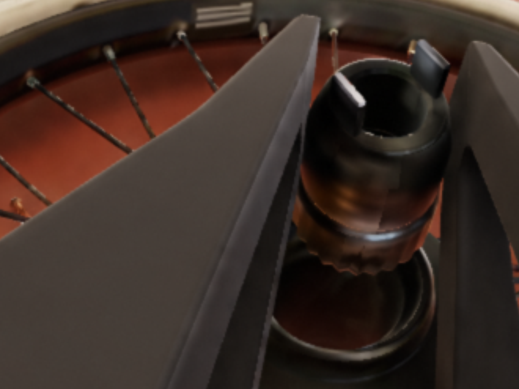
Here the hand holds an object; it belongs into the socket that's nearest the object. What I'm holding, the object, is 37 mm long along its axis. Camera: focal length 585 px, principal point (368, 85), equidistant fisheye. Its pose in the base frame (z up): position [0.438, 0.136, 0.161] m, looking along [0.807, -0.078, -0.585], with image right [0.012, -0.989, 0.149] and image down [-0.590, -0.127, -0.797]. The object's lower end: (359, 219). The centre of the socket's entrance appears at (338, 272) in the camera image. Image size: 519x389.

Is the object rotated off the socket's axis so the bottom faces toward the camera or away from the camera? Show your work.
Bottom at (359, 219)
30 mm back along its center line: (385, 106)
If it were straight, that would be at (389, 81)
The difference has a component of 22.3 px toward the camera
At about 4.31 px/mm, that's 22.3 / 4.31 = 5.2 mm
Its tail end leans asin(5.2 / 30) = 10° that way, so its bottom points away from the camera
Final answer: Away
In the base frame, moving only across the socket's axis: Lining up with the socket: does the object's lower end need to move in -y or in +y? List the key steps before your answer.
Move right ≈ -1.7 mm, along [-0.13, -0.99, 0.00]
Move away from the camera ≈ 0.0 mm, along [0.99, -0.13, 0.00]
y: -1.7 × -0.99 + 0.0 × -0.13 = 1.7 mm
Final answer: +y
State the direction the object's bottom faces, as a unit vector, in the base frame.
[0.17, -0.02, -0.99]
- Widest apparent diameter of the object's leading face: 131 px
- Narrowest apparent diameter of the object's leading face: 111 px
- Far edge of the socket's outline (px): (352, 208)
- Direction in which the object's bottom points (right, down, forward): [-0.13, 0.69, 0.72]
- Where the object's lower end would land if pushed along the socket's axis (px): (347, 274)
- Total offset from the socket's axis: 1.7 mm
